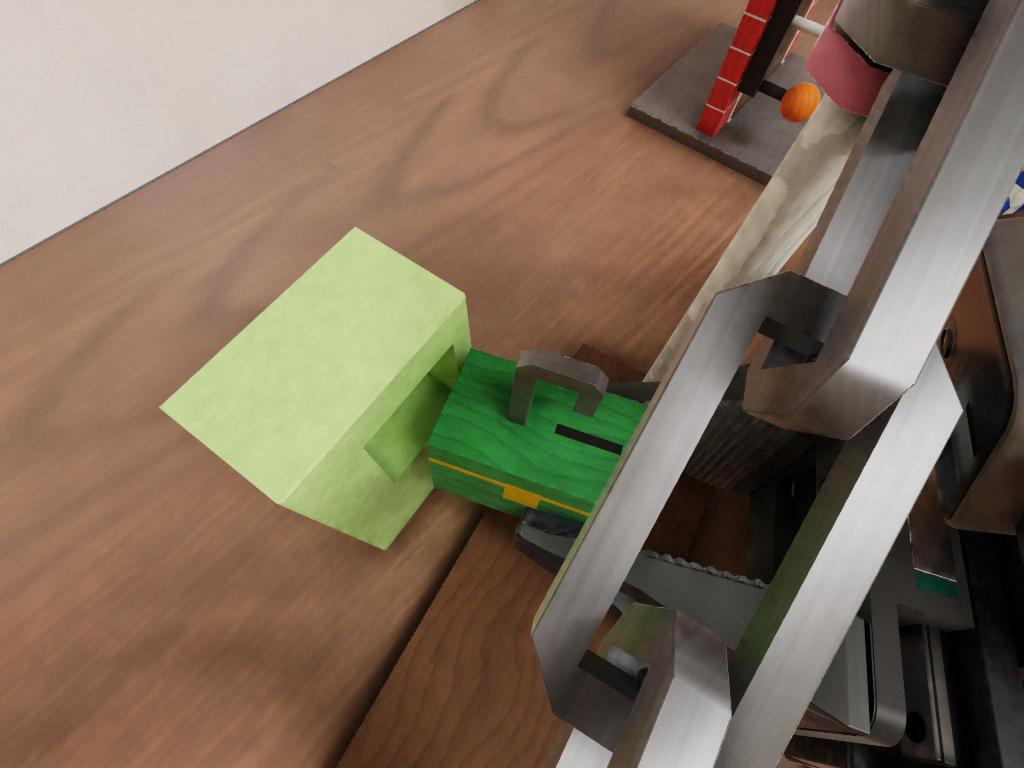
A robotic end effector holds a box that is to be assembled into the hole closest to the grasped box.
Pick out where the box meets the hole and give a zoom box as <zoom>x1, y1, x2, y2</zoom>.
<zoom>320, 270, 680, 630</zoom>
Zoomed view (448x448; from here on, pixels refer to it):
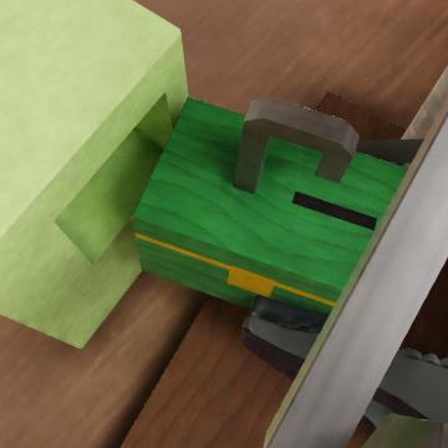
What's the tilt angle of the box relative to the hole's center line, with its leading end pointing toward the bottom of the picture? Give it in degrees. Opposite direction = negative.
15
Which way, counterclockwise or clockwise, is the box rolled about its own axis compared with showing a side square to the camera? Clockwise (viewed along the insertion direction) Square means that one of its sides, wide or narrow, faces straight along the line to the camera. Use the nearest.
Clockwise
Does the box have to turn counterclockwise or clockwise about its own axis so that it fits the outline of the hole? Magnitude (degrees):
7 deg counterclockwise
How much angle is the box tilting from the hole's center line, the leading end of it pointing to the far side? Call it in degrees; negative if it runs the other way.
-5
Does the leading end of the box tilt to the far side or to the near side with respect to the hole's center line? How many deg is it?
5 deg to the near side
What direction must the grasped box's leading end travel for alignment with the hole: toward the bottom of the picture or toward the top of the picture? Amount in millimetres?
4.5 mm down
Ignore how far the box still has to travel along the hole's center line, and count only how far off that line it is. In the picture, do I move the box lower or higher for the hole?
Move it lower in the picture.
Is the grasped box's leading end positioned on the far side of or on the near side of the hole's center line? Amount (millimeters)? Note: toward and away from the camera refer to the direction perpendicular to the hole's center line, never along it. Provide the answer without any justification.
2.0 mm to the far side
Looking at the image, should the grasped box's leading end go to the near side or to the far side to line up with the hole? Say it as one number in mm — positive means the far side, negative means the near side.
-2.0
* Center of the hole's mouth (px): (126, 184)
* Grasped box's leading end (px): (163, 187)
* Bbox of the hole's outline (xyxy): [53, 91, 178, 264]
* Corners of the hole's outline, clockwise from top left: (165, 91), (178, 158), (92, 264), (53, 221)
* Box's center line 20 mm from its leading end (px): (241, 213)
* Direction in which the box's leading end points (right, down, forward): [-0.95, -0.31, 0.09]
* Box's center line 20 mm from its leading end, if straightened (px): (231, 233)
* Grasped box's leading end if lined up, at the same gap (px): (150, 201)
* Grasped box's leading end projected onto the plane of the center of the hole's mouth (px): (139, 170)
